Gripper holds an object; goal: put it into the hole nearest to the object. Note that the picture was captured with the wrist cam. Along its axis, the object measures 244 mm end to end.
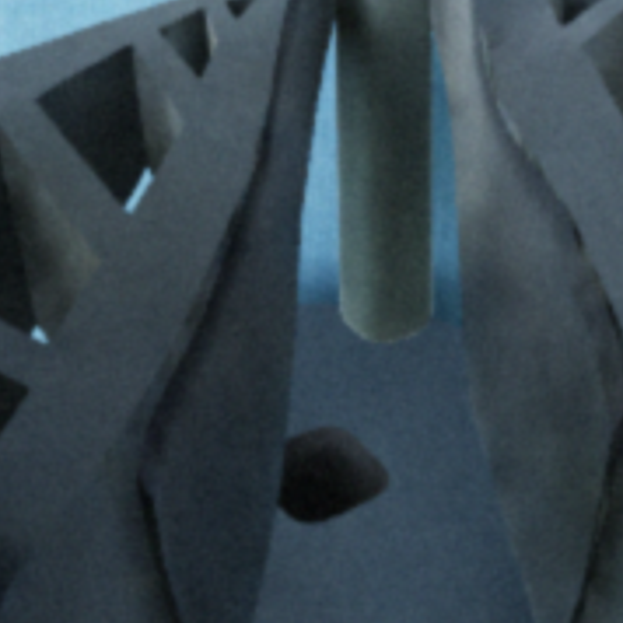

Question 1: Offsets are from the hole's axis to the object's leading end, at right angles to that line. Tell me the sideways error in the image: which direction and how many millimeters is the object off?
Right, 7 mm
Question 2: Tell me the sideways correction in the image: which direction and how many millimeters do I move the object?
Left, 7 mm
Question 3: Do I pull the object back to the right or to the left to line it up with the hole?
left
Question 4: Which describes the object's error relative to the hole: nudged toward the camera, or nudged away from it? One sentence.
It's nudged toward the camera.
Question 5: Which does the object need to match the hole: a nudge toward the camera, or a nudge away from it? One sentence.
It needs a nudge away from the camera.
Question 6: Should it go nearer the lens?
No
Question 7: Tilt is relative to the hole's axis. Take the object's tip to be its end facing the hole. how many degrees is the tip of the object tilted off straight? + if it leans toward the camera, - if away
+9.5°
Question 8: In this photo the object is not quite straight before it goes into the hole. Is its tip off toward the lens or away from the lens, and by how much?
Toward the lens, 9.5°
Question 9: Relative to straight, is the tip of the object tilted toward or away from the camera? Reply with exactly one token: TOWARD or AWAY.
TOWARD
